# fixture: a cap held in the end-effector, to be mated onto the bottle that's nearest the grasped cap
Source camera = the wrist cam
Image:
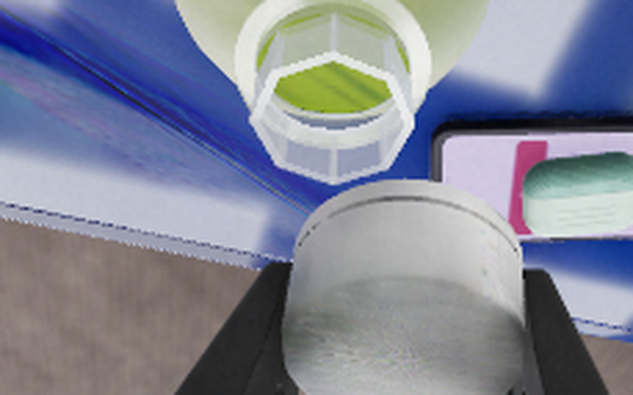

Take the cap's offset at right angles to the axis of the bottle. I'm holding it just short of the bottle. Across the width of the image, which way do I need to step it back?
To the left.
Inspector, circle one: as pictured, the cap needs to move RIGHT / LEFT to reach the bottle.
Left
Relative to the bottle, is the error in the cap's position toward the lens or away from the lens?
Away from the lens
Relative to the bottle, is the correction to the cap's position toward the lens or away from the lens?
Toward the lens
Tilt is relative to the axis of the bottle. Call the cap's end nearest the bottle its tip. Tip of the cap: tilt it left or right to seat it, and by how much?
Left by 5°
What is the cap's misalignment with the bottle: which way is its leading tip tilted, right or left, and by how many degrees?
Right, 5 degrees
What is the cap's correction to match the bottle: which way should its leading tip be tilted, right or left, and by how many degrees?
Left, 5 degrees
